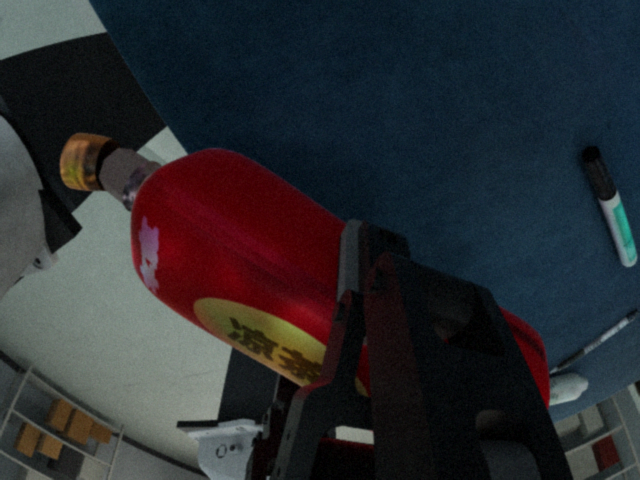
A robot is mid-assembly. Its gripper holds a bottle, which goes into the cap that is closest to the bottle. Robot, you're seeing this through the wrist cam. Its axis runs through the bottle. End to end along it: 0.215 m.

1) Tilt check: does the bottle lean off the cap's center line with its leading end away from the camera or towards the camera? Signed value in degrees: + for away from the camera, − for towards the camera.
17
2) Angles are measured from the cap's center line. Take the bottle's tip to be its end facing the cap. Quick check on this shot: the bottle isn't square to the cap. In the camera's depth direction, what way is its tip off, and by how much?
Away from the camera, 17°
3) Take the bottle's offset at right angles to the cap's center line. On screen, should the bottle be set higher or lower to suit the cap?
higher
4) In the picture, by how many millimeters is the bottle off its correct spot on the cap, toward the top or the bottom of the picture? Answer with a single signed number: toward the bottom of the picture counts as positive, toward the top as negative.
+1.4 mm
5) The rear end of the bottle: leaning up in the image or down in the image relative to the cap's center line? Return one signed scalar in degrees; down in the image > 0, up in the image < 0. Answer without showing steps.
18
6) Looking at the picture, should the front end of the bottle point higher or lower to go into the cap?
lower
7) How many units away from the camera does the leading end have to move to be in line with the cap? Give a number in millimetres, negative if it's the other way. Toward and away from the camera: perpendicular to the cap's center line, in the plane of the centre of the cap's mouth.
0.7
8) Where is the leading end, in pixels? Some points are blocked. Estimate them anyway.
(117,169)
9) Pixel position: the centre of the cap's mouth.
(109,165)
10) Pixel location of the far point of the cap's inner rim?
(120,166)
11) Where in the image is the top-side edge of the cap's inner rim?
(113,140)
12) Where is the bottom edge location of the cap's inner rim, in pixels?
(105,189)
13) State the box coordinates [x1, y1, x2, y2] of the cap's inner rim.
[95, 140, 121, 189]
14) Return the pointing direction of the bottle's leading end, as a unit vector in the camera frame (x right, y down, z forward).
[-0.85, -0.51, 0.13]
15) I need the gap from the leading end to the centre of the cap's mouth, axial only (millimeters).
6.3 mm
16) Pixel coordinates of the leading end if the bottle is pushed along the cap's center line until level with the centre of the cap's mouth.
(108,167)
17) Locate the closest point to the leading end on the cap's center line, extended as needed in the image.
(118,166)
